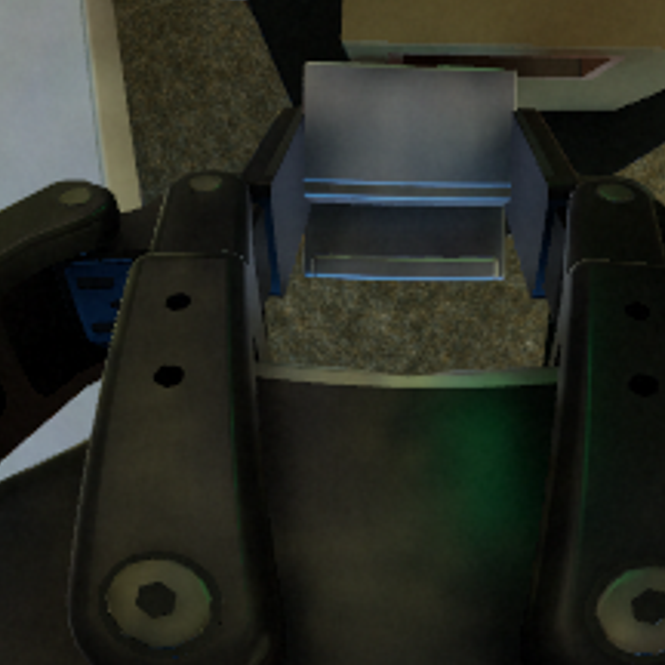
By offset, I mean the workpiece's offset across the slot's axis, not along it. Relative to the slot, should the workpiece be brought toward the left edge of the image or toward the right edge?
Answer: It should be brought toward the right edge.
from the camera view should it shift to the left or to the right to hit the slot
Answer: to the right
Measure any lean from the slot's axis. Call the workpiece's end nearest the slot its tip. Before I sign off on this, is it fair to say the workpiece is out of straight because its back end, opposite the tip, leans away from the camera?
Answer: No
